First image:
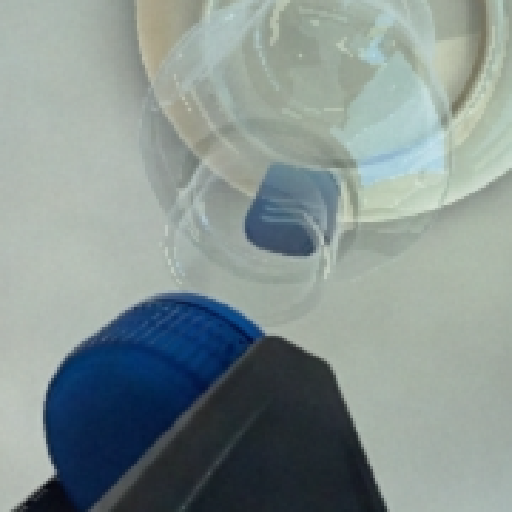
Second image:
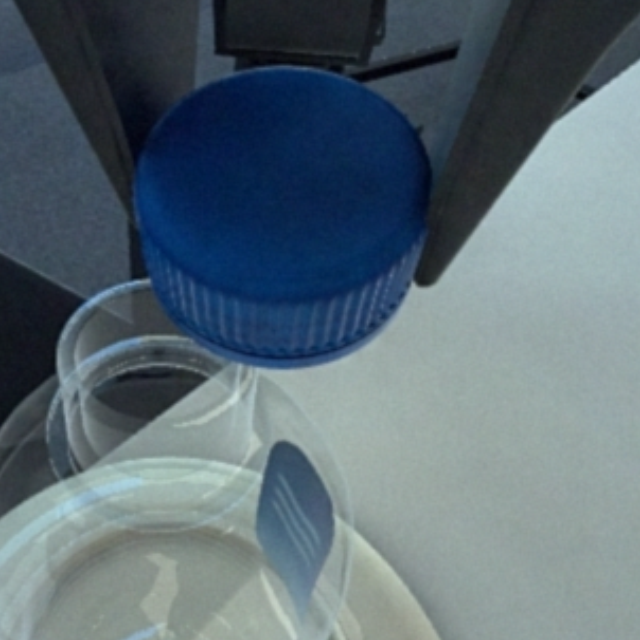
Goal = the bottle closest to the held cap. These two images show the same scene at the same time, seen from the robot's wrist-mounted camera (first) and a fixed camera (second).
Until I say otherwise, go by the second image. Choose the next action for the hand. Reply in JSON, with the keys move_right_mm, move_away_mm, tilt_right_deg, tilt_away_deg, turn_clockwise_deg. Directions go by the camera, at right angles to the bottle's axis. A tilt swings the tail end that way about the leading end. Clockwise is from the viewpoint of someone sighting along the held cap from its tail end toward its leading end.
{"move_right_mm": -14.2, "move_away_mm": -4.8, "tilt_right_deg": 5, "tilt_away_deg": 16, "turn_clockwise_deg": 0}
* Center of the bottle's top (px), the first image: (243,258)
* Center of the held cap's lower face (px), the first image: (199,395)
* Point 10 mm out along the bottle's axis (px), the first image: (226,298)
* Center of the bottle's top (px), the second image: (158,347)
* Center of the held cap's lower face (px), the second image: (276,248)
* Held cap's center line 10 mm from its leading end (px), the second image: (278,199)
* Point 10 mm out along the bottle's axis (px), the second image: (157,293)
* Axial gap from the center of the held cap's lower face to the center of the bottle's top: 14.4 mm
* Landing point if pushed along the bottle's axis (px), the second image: (266,328)
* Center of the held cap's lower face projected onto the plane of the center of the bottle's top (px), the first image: (224,330)

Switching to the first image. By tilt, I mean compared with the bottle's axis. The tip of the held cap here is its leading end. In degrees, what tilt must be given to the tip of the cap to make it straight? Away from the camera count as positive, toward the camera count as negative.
-8°

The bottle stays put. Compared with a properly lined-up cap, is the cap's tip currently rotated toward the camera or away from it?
The tip is rotated 8° away from the camera.
